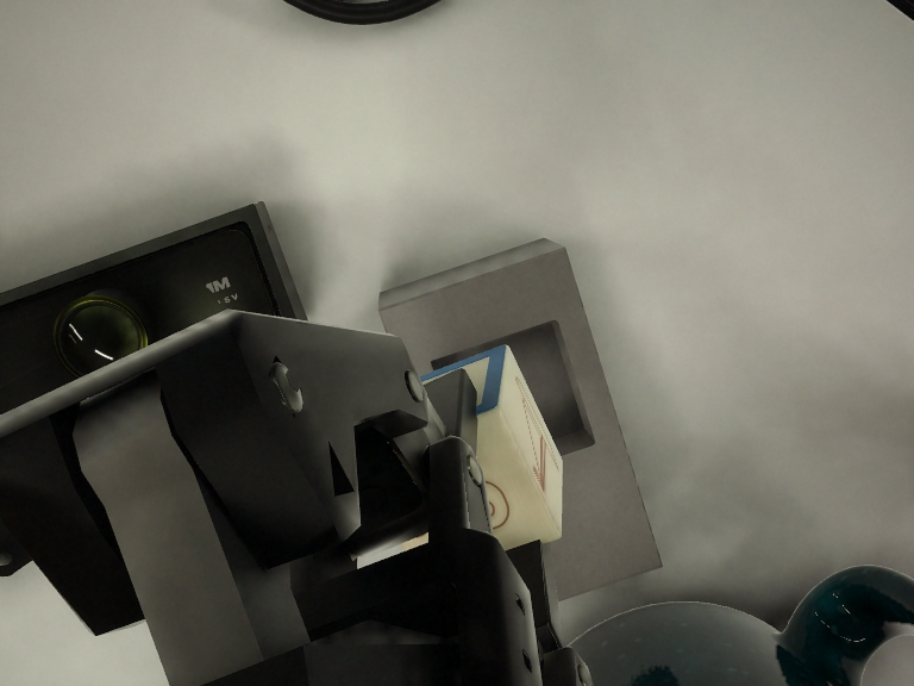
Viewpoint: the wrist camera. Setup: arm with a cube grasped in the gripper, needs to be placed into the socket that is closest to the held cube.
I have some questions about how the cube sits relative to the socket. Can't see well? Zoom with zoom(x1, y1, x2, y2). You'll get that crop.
zoom(220, 90, 710, 580)
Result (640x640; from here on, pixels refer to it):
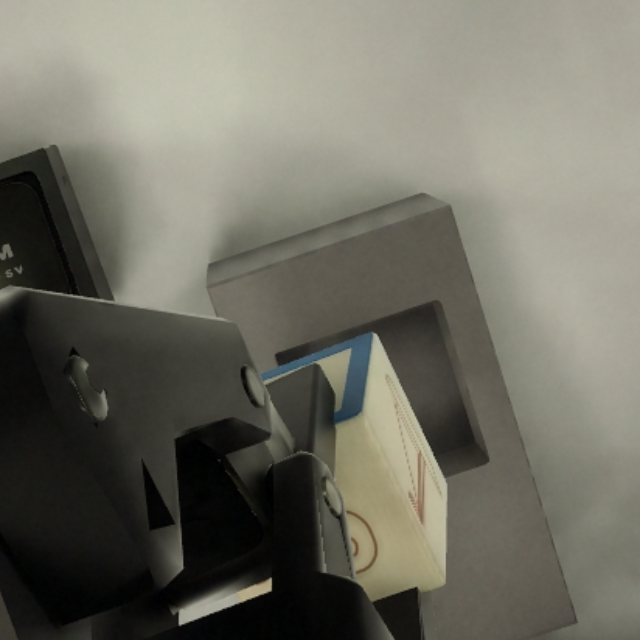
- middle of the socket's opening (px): [383, 409]
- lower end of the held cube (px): [329, 438]
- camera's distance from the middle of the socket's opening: 24.3 cm
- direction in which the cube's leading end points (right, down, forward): [0.10, -0.39, 0.92]
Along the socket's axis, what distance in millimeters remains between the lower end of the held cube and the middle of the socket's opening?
Unclear when looking along the axis: probably 6 to 31 mm. A look from the side would settle it.
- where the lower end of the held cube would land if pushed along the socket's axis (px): [317, 402]
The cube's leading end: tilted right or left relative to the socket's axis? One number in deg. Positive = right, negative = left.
9.4
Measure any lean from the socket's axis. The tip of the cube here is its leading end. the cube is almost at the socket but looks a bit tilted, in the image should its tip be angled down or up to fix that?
its tip should be angled down.
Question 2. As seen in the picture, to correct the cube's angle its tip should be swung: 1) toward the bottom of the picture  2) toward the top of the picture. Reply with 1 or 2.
1
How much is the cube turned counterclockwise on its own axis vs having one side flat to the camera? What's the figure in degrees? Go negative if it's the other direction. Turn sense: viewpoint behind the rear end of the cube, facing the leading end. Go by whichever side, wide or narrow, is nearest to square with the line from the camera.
33.8
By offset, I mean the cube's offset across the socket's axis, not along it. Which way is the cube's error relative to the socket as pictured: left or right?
Left
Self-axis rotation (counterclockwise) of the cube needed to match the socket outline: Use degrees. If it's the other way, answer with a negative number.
-6.4
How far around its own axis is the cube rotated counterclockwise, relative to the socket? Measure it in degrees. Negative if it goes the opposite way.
6.4
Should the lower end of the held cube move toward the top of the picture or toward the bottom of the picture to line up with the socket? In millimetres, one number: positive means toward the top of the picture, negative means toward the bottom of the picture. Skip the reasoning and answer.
-1
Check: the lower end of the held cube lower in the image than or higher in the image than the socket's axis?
higher
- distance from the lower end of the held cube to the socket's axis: 12 mm
